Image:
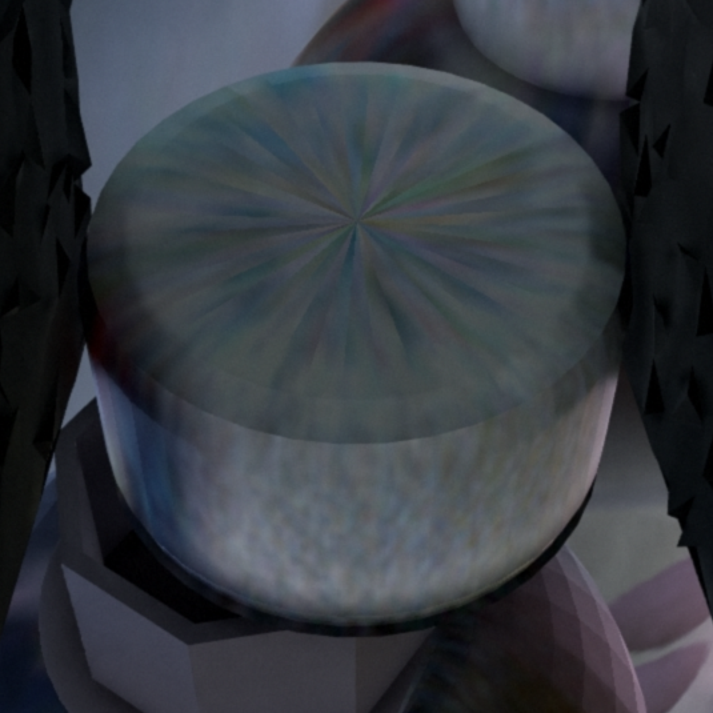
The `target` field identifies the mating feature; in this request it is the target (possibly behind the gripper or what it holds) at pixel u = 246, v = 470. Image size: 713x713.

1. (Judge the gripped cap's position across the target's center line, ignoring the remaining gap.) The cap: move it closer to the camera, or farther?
Closer
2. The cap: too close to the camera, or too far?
Too far
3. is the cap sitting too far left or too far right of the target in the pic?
too far right
